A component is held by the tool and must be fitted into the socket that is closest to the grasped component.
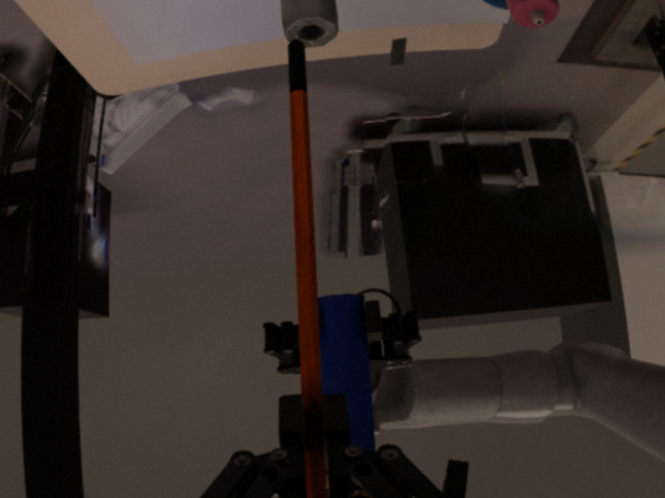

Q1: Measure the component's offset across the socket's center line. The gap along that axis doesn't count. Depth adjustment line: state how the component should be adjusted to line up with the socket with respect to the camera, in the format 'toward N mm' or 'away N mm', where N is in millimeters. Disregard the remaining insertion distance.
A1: away 4.0 mm
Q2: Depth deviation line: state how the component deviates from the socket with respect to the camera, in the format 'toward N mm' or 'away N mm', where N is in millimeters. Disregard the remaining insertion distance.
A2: toward 4.0 mm
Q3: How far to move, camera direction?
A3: 4.0 mm away from the camera.
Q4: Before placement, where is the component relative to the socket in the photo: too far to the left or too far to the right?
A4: It's too far to the left.
